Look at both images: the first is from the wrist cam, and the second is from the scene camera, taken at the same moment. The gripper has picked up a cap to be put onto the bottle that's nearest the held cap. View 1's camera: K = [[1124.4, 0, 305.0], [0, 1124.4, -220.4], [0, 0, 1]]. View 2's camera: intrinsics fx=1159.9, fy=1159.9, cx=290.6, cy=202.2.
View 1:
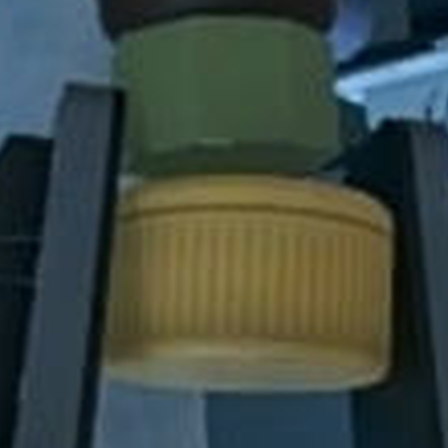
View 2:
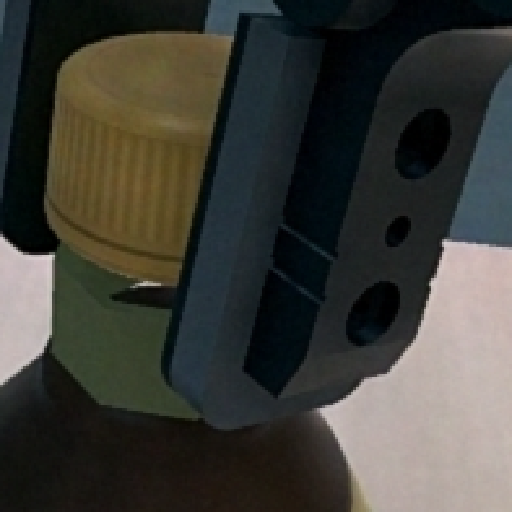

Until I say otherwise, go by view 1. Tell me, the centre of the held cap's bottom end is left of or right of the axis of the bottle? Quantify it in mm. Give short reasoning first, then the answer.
Leading end at (247, 210), bottle at (223, 163)
Gap along the axis ≈ 5.1 mm
Pushed straight on, it lands at (246, 162)
Its miss has a component of 22.7 px right
Scale that way ≈ 8.9 px/mm
Offset = 22.7 / 8.9 = 2.6 mm
=> Right, 2.6 mm
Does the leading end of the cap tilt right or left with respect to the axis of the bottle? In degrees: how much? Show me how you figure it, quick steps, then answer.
Leading end at (247, 210)
10 mm back along its center line: (243, 309)
If it were straight, that would be at (250, 310)
The difference has a component of 7.7 px left
At about 9.47 px/mm, that's 7.7 / 9.47 = 0.8 mm
Its rear end leans asin(0.8 / 10) = 5° that way, so its leading end points right
=> Right, 5°
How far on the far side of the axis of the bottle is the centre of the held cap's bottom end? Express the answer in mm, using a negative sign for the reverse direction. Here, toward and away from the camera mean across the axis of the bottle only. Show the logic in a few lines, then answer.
View 1: leading end at (247, 210), bottle at (223, 163)
View 2: leading end at (196, 220), bottle at (174, 249)
Let g be the gap along the axis, d the offset away from view 1's camera, and s the offset to the right in view 1
s ≈ 2.5 mm
In view 1 it looks 5.0 mm out along the axis: 0.98 g + 0.18 d = 5.0
In view 2 it looks 2.0 mm across the axis (right is positive): -0.64 d + 0.77 s = 2.0
Solving: g = 5.1 mm, d = -0.1 mm
=> -0.1
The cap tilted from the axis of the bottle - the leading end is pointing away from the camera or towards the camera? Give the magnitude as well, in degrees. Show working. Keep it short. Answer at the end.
If it were straight, the cap would be seen about 82° from end-on
It's seen about 77° from end-on
Its rear end leans 82 - 77 = 5° towards the camera, so its leading end points away from the camera
=> Away, 5°
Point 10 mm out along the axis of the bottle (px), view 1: (225, 259)
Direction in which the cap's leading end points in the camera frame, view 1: [0.02, -0.83, 0.56]
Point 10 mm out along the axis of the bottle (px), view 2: (181, 171)
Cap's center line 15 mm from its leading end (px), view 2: (208, 87)
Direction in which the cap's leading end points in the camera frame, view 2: [-0.12, 0.90, 0.42]
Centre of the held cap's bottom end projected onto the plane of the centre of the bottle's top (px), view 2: (192, 258)
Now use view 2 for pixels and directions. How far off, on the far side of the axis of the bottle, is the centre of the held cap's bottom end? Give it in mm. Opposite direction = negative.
-1.5
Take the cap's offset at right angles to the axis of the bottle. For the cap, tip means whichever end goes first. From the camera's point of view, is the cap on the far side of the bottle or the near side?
The near side
